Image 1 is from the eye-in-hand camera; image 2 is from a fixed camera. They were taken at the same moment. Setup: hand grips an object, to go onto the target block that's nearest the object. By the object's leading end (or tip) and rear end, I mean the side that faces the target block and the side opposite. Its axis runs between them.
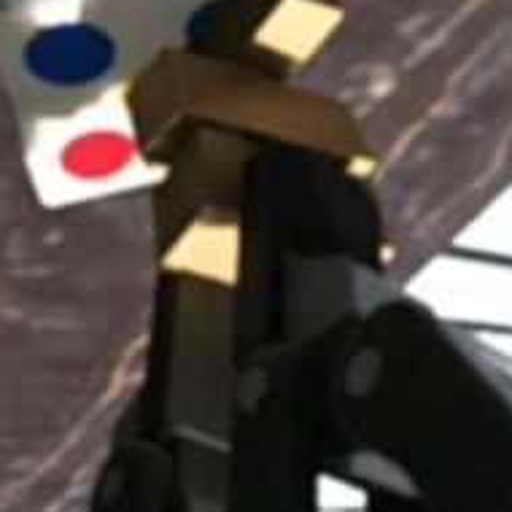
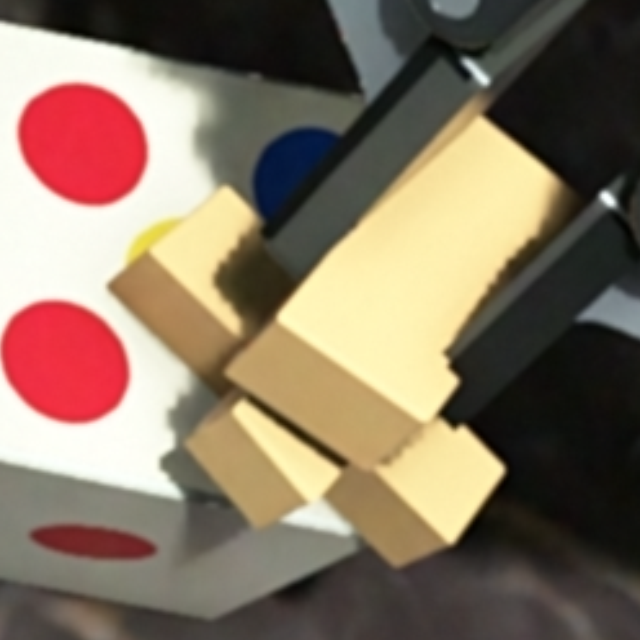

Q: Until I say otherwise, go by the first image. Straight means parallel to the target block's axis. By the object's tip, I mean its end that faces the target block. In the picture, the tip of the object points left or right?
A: right
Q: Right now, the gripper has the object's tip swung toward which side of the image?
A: Right
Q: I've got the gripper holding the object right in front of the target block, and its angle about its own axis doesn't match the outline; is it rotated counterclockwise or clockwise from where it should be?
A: It's rotated 3° counterclockwise from where it should be.
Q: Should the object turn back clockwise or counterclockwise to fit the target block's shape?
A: clockwise
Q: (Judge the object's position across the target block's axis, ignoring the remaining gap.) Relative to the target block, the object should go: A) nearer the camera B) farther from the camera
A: A
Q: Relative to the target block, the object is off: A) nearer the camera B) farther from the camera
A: B
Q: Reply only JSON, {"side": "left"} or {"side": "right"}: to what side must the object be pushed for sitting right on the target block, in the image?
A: {"side": "right"}
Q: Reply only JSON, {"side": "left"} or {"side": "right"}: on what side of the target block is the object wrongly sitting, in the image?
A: {"side": "left"}
